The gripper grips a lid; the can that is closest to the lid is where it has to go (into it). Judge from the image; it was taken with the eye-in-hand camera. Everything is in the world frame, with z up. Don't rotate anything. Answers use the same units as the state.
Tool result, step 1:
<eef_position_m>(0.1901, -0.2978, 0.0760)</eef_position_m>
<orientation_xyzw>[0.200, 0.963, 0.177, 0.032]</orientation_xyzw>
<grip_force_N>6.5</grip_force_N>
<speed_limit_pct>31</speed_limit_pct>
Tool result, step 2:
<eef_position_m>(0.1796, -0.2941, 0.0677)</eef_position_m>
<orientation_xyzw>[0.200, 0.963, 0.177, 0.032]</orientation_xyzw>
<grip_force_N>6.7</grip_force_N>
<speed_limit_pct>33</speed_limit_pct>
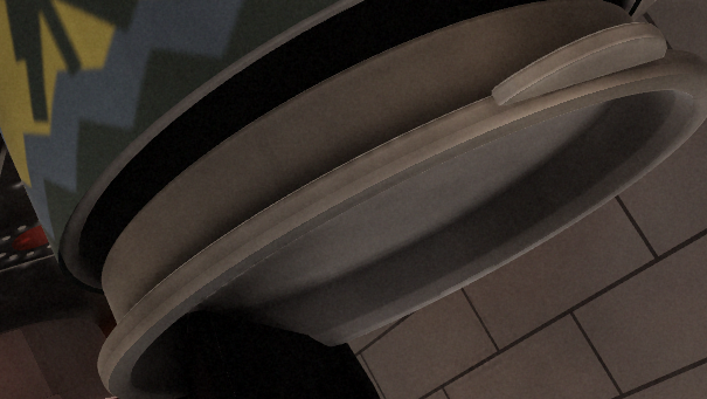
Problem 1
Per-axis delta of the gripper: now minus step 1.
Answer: (-0.0105, 0.0037, -0.0083)
